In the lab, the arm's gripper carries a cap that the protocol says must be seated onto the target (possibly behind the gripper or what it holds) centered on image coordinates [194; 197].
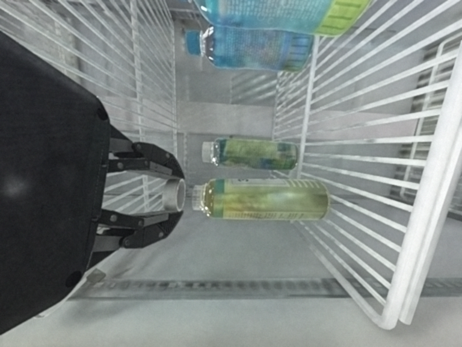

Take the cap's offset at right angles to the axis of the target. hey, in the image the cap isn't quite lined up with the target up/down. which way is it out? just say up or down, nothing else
up
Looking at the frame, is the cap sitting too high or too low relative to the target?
Too high
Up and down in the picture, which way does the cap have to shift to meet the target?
Down
